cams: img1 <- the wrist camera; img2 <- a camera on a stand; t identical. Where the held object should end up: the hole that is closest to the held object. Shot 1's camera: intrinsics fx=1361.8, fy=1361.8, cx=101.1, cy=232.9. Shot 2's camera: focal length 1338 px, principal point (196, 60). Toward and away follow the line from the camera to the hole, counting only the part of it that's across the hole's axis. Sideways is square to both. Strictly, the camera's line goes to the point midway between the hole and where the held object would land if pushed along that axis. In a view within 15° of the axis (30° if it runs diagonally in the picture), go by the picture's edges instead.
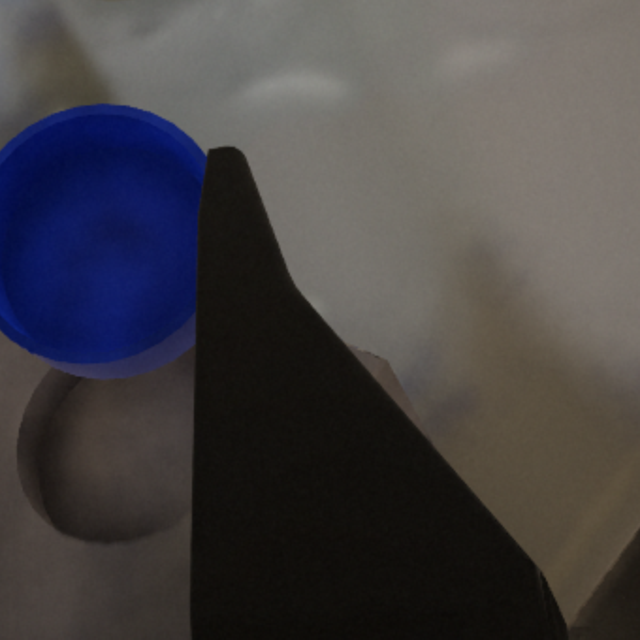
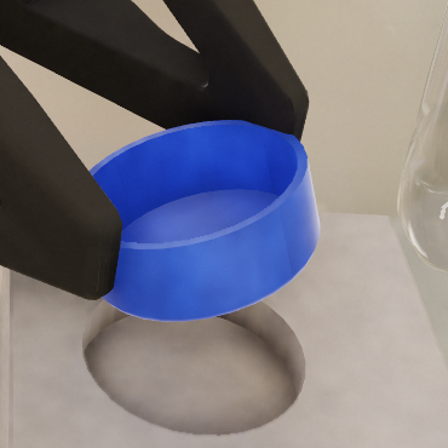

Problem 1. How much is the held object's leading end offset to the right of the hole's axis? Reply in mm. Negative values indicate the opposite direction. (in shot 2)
-0.9
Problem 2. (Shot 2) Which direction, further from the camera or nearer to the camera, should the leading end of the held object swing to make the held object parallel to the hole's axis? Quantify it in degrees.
Further, 3 deg
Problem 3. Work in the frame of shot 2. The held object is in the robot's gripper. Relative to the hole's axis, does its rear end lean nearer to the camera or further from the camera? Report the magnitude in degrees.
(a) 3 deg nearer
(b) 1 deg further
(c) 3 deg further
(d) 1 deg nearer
c
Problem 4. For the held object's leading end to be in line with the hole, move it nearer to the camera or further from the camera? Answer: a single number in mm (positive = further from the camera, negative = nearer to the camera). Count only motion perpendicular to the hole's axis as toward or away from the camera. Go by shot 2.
12.0
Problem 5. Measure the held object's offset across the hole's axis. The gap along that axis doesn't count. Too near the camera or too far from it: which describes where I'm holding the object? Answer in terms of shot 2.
Too near the camera.
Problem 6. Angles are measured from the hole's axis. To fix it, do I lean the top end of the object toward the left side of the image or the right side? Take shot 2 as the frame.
Right side
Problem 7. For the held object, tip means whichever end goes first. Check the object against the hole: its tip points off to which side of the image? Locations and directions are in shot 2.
Right
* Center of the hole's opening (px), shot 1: (126, 425)
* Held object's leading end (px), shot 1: (114, 257)
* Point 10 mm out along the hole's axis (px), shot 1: (93, 390)
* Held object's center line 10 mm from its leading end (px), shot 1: (94, 233)
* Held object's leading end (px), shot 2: (206, 255)
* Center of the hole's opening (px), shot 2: (194, 350)
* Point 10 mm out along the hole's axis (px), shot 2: (205, 296)
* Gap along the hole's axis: 26.4 mm
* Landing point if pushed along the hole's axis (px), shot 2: (176, 408)
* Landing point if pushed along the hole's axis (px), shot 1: (196, 365)
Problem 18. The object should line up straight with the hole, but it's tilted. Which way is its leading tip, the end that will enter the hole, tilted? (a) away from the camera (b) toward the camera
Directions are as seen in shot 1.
a
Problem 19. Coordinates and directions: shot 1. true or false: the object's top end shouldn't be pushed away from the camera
false
